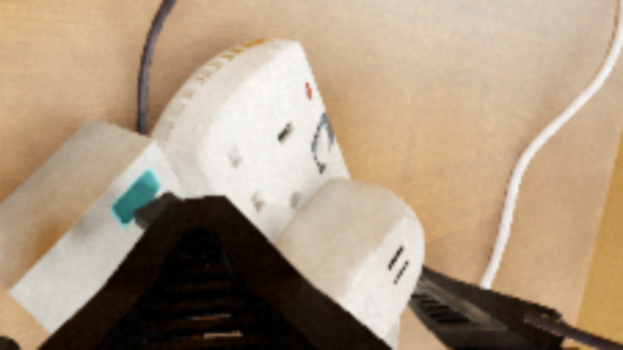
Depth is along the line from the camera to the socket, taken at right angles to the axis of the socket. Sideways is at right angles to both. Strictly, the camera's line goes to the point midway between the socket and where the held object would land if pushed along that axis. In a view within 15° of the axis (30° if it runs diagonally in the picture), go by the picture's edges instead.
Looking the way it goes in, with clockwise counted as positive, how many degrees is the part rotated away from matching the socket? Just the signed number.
+16
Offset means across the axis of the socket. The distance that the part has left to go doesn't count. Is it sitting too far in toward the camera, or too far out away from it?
Too far out away from it
